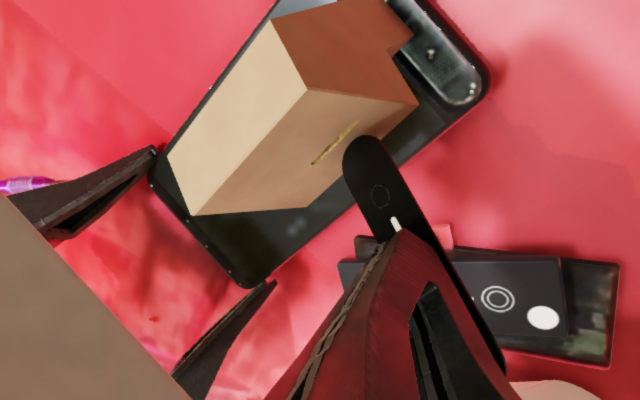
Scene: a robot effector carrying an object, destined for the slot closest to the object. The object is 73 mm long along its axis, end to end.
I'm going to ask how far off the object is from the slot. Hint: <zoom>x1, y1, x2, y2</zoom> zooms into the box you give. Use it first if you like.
<zoom>250, 70, 440, 260</zoom>
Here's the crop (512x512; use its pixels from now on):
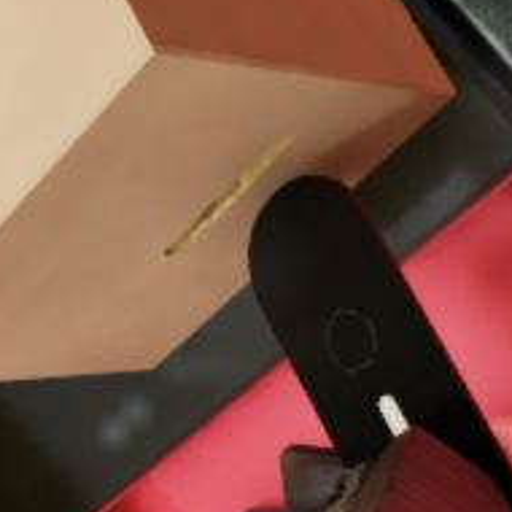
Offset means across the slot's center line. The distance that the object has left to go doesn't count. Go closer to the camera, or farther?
Closer.
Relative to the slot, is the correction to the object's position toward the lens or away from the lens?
Toward the lens
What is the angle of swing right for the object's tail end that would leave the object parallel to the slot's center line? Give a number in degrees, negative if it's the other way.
0
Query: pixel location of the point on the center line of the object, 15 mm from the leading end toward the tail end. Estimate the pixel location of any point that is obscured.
[343, 316]
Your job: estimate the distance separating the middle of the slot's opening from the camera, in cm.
15.2 cm
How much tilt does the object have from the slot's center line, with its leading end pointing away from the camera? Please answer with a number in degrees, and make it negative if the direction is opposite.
-1
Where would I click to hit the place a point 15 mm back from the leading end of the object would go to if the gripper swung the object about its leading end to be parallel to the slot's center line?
[342, 315]
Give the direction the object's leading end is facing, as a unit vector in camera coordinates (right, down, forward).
[-0.43, -0.85, 0.32]
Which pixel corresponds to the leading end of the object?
[276, 194]
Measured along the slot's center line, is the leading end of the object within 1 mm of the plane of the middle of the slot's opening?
yes
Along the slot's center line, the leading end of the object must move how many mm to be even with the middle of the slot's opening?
0.6 mm
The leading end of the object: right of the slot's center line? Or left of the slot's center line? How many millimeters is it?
5.0 mm right
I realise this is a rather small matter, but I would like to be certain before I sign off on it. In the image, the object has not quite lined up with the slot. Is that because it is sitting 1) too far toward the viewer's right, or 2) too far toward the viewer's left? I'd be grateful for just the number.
1
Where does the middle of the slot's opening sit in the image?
[224, 200]
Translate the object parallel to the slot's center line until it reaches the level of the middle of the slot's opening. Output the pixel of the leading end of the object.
[273, 189]
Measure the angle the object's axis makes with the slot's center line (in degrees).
1
